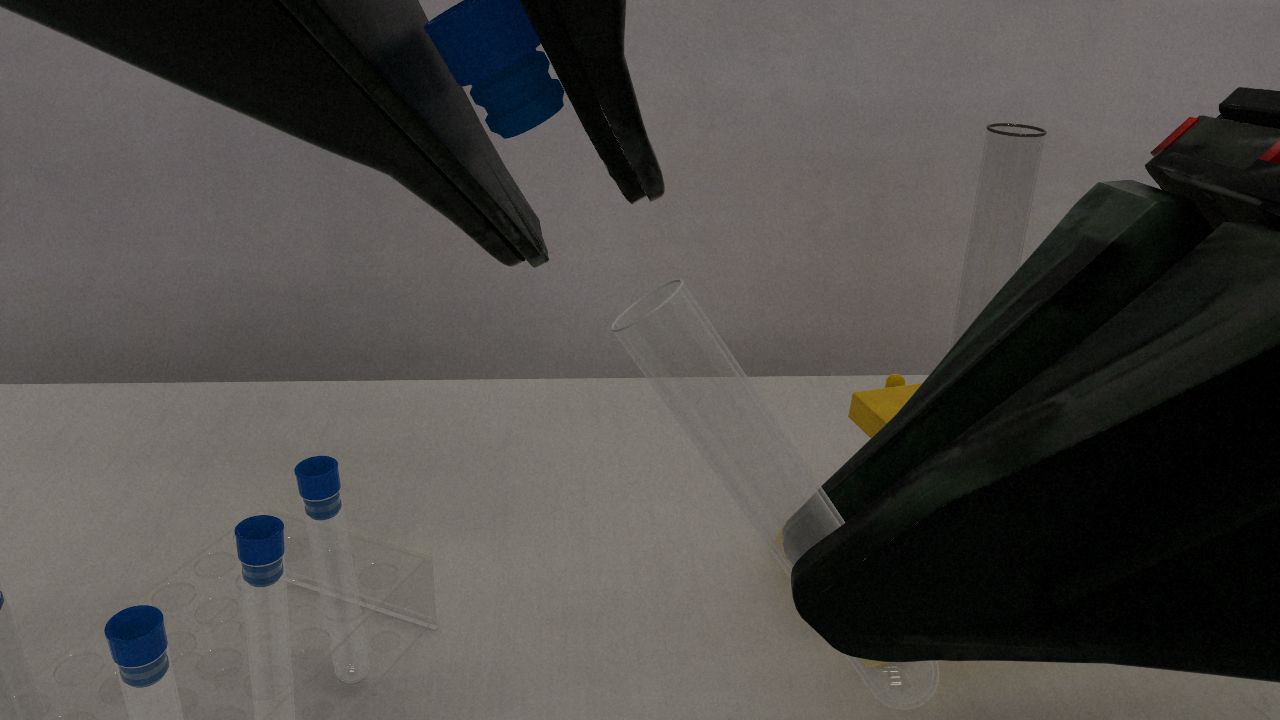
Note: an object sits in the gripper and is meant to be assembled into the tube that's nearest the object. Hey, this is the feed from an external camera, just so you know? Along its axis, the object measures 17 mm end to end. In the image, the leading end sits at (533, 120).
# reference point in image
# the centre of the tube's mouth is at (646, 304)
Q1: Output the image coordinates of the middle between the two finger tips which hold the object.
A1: (552, 135)
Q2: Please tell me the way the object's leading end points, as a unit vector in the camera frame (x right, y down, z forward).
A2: [0.44, 0.79, 0.42]
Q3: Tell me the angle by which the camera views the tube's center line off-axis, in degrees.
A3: 78°
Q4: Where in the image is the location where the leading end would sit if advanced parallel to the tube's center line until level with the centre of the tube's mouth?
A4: (655, 298)
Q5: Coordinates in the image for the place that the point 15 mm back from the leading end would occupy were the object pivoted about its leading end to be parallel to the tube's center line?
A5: (464, 21)
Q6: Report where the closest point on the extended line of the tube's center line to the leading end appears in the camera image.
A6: (523, 127)
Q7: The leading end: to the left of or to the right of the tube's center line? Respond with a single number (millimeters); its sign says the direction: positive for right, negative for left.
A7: +1.6
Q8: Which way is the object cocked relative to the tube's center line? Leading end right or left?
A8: Left
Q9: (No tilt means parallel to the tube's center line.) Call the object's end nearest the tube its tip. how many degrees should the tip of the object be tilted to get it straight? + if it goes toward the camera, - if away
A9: +11°
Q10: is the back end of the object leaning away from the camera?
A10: no
